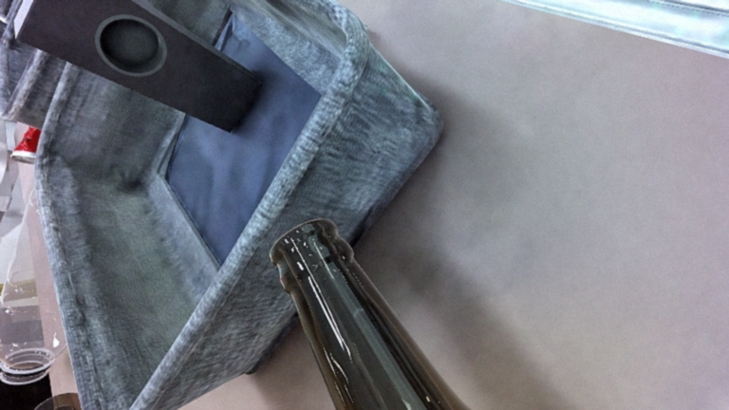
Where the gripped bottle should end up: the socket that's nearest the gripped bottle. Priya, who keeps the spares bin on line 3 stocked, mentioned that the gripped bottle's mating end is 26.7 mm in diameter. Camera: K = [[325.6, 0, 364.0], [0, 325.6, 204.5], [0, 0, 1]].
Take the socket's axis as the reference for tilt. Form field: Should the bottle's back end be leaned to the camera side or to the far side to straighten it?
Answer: The back end should be leaned 12.5° to the camera side.

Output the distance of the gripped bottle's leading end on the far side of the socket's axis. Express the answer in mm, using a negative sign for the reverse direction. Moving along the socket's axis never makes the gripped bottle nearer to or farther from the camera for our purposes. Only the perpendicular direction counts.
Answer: 4.5

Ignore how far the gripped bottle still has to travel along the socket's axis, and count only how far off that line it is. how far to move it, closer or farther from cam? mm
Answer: closer, 4.5 mm

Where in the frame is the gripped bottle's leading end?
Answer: (301, 237)

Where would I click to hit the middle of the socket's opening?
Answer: (133, 47)

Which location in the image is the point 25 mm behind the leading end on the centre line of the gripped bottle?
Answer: (335, 298)

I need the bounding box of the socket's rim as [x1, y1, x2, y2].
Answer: [99, 18, 163, 73]

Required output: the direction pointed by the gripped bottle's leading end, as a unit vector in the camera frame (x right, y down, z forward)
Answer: [-0.52, -0.78, 0.33]

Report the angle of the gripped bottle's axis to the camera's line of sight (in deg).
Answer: 69.6

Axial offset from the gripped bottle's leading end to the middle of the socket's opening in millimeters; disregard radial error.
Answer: 178.1 mm

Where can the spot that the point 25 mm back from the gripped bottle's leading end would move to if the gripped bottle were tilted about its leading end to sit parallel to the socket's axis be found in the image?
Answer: (337, 291)

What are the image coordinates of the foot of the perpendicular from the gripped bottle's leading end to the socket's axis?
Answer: (248, 261)

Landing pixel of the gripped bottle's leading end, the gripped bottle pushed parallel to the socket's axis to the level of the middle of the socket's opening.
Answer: (168, 43)
